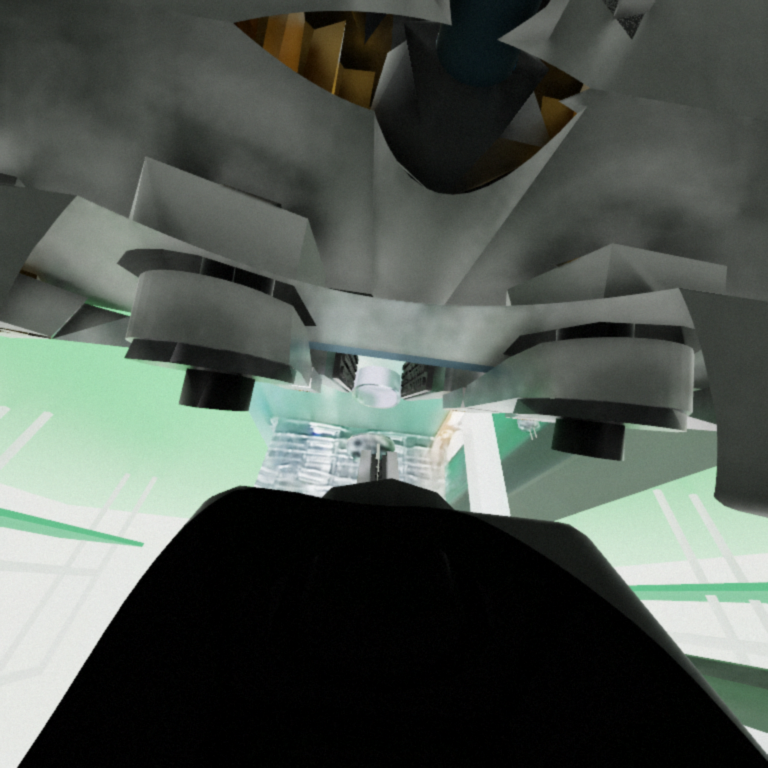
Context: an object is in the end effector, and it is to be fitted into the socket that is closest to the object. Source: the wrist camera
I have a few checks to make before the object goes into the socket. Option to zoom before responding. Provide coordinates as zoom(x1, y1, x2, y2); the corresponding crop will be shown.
zoom(320, 370, 430, 480)
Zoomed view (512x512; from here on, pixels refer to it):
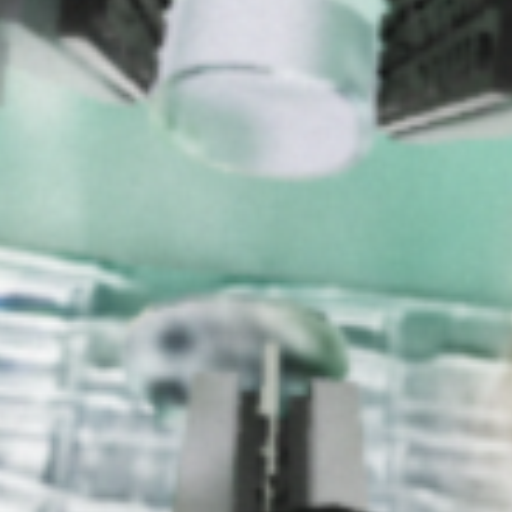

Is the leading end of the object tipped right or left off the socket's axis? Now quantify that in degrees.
Left, 3°

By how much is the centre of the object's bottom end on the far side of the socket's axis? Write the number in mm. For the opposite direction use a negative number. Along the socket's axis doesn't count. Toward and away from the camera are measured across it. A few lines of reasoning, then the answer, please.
Leading end at (235, 356), socket at (262, 123)
Gap along the axis ≈ 28.8 mm
Pushed straight in, it lands at (262, 133)
Its miss has a component of 9.4 px to the far side
Scale that way ≈ 4.79 px/mm
Offset = 9.4 / 4.79 = 2.0 mm
=> 2.0

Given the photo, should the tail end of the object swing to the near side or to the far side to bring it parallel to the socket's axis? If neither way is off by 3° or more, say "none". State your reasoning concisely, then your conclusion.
If it were straight, the object would be seen about 66° from end-on
It's seen about 51° from end-on
Its tail end leans 66 - 51 = 15° to the near side, so its leading end points to the far side
=> Far side

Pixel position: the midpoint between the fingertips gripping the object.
(267, 458)

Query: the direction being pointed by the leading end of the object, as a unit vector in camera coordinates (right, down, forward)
[0.00, -0.62, 0.79]
